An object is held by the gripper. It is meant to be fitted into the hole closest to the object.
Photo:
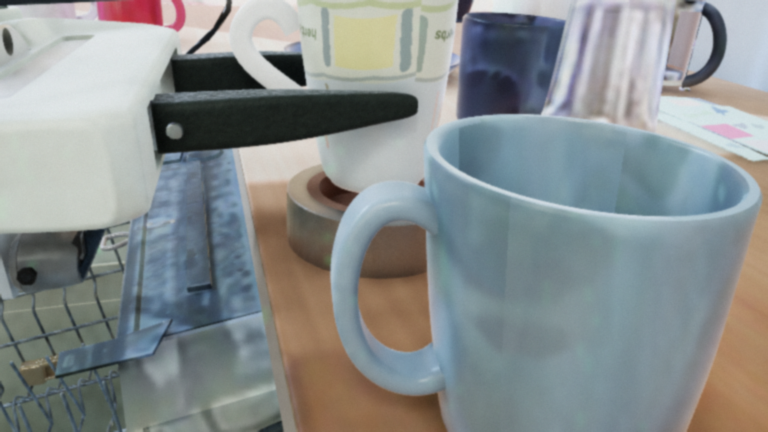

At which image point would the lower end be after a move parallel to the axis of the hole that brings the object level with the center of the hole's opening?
(374, 187)
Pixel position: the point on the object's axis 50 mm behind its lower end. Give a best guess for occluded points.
(376, 76)
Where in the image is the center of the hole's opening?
(375, 187)
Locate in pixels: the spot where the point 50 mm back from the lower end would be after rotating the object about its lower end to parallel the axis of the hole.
(381, 76)
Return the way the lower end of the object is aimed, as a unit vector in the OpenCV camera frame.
[-0.02, 0.91, 0.41]
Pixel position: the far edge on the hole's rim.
(376, 168)
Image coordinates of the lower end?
(375, 176)
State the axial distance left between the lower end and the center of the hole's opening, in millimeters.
5.8 mm
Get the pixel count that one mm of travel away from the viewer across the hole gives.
0.7
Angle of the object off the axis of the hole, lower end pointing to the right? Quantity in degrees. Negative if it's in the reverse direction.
3
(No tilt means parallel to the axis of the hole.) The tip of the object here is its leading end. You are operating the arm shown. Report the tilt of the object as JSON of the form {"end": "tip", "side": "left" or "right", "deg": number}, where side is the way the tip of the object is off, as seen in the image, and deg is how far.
{"end": "tip", "side": "right", "deg": 3}
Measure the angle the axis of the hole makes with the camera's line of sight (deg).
69°
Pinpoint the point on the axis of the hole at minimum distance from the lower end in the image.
(376, 177)
